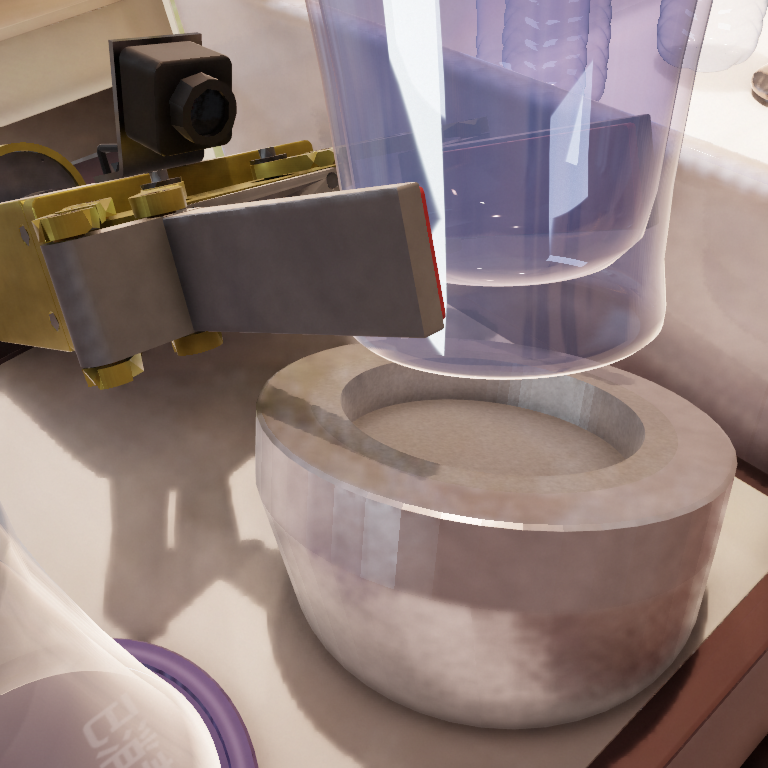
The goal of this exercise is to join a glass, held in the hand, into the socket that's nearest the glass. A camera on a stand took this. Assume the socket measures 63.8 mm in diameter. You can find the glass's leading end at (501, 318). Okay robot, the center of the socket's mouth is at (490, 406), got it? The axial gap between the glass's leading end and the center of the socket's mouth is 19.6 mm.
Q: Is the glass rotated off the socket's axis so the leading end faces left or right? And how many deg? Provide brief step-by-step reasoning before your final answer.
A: Leading end at (501, 318)
50 mm back along its center line: (503, 52)
If it were straight, that would be at (535, 53)
The difference has a component of 31.4 px left
At about 5.64 px/mm, that's 31.4 / 5.64 = 5.6 mm
Its back end leans asin(5.6 / 50) = 6° that way, so its leading end points right
Final answer: 6° right

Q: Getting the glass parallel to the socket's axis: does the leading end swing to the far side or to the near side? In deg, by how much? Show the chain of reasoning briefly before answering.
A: If it were straight, the glass would be seen about 75° from end-on
It's seen about 69° from end-on
Its back end leans 75 - 69 = 6° to the near side, so its leading end points to the far side
Final answer: 6° to the near side

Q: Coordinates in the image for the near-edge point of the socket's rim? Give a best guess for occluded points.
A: (481, 472)

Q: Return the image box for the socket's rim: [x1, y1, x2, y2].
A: [340, 357, 644, 476]

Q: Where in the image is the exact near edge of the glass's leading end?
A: (495, 384)

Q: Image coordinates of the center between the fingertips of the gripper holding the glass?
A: (568, 208)

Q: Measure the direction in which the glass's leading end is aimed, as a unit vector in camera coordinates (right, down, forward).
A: [0.06, 0.90, 0.43]

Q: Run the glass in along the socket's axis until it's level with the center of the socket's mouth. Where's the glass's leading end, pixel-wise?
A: (490, 407)
